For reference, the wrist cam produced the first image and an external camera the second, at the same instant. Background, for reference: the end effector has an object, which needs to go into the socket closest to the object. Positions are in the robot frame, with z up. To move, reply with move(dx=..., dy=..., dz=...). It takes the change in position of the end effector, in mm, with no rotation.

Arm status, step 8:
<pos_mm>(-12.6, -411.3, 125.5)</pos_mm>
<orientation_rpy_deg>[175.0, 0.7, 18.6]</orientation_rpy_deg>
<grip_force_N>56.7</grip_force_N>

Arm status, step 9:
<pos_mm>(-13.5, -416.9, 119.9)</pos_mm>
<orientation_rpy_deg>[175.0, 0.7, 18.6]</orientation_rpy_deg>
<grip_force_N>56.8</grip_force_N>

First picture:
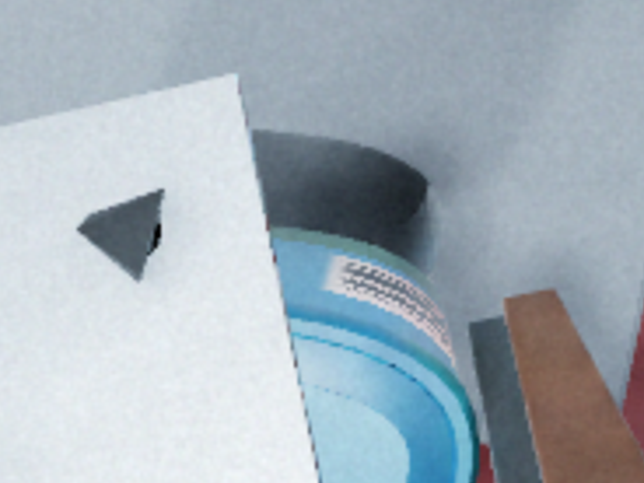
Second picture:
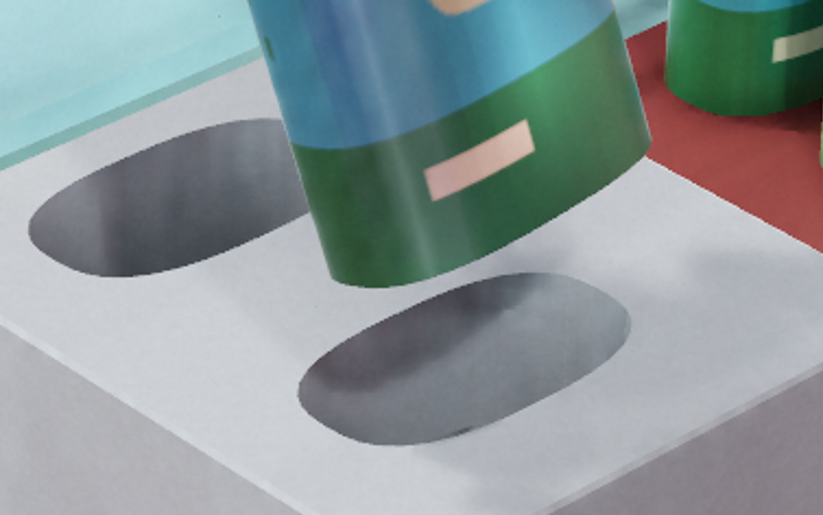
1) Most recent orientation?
[175.0, 0.7, 18.6]
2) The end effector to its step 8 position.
move(dx=0.9, dy=5.6, dz=5.6)
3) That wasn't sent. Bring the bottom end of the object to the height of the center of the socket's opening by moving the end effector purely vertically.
move(dx=0.0, dy=0.0, dz=-19.7)
